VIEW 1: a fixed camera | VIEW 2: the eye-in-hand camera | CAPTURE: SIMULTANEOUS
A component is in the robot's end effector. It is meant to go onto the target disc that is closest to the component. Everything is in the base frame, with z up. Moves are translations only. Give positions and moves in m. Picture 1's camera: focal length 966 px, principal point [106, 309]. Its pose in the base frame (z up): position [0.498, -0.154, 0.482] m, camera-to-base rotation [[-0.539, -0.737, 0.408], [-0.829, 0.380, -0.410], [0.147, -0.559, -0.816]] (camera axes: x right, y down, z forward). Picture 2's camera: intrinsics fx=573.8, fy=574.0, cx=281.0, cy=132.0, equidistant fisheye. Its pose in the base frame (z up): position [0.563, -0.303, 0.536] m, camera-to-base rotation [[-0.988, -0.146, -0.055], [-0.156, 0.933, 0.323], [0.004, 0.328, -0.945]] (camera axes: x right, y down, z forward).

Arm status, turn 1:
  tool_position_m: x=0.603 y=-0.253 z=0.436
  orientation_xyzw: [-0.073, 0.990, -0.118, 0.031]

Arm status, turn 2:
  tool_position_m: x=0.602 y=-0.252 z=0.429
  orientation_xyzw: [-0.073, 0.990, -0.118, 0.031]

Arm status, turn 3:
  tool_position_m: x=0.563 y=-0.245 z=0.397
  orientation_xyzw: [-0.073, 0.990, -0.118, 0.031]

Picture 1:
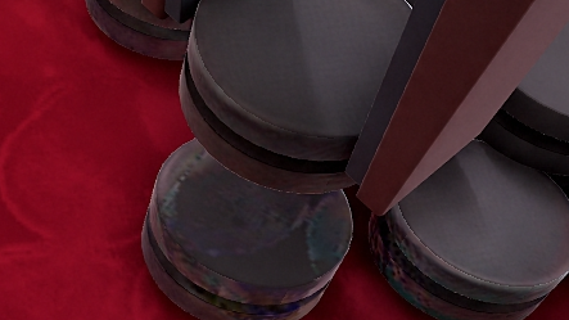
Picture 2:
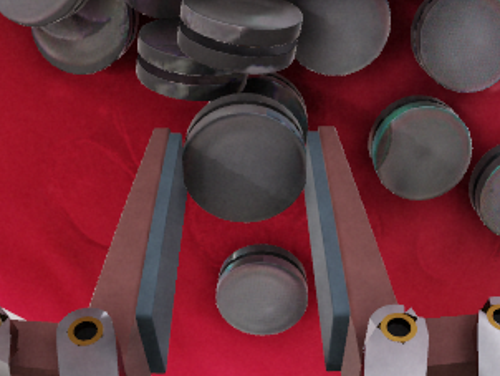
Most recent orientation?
[-0.073, 0.990, -0.118, 0.031]
